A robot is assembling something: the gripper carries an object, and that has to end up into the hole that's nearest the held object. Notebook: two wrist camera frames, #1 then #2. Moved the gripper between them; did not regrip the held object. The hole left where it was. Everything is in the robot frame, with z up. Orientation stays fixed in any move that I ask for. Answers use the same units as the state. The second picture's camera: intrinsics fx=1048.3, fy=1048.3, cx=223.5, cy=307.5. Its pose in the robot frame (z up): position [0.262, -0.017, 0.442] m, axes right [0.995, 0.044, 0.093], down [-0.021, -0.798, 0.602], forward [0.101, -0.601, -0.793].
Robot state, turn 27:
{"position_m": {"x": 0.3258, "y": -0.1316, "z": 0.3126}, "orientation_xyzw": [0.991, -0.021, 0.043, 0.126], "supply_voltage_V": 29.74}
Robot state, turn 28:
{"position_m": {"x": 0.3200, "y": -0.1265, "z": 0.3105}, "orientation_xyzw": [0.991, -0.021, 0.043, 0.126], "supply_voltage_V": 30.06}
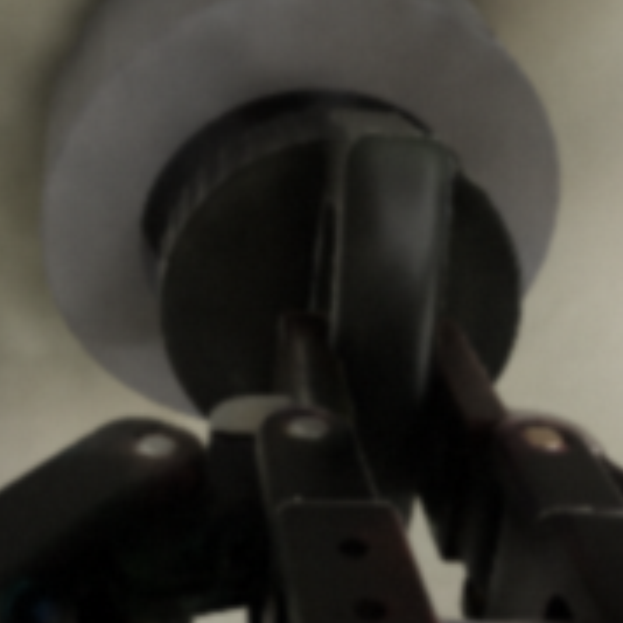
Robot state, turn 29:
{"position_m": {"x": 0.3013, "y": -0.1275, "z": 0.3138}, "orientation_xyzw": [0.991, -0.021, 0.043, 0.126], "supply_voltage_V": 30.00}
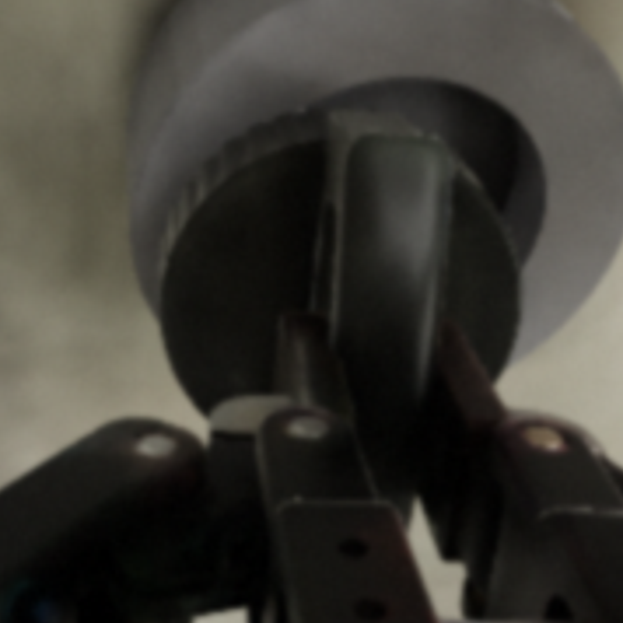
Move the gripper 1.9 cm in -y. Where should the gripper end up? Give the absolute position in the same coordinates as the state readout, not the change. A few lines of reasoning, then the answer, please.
Now at {"x": 0.3013, "y": -0.1275, "z": 0.3138}
Move by {"x": 0.0000, "y": -0.0190, "z": 0.0000}
x: 0.3013 + 0.0000 = 0.3013
y: -0.1275 - 0.0190 = -0.1465
z: 0.3138 + 0.0000 = 0.3138
Answer: {"x": 0.3013, "y": -0.1465, "z": 0.3138}
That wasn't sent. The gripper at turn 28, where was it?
{"x": 0.3200, "y": -0.1265, "z": 0.3105}
